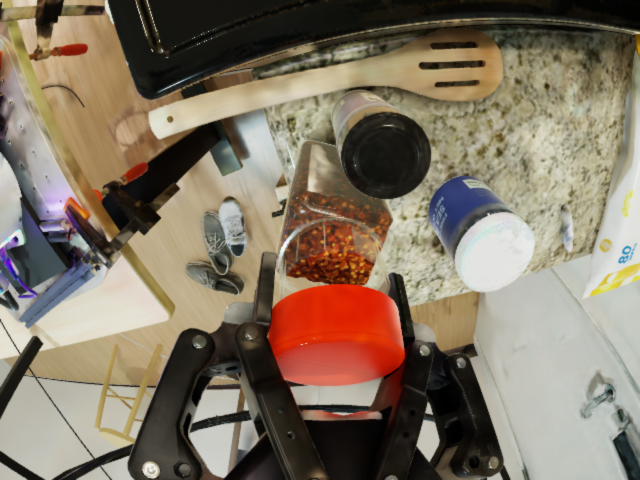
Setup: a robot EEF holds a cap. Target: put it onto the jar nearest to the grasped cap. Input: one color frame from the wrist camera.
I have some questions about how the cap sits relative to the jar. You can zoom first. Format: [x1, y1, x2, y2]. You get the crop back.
[220, 160, 430, 370]
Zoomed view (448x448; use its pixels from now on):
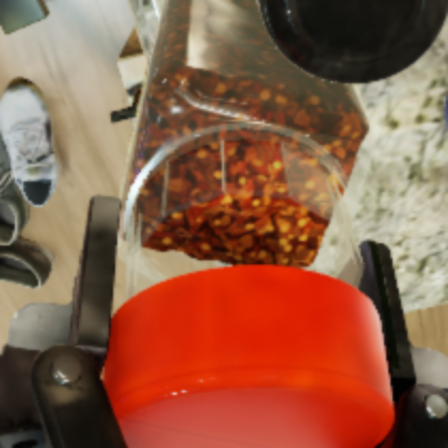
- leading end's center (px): x=243, y=343
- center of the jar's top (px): x=243, y=286
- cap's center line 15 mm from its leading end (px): x=246, y=409
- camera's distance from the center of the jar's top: 13.9 cm
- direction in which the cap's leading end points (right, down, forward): [-0.02, -0.72, 0.69]
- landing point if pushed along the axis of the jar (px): x=241, y=312

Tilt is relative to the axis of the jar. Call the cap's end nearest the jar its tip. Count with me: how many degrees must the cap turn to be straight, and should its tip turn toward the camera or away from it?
14 degrees, away from the camera.

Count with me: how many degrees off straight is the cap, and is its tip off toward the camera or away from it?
14 degrees, toward the camera.

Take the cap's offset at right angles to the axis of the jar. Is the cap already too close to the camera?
No

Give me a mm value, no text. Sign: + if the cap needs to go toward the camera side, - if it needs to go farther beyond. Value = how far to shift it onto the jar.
7.7

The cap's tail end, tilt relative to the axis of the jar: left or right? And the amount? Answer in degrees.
0°
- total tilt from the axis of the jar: 14°
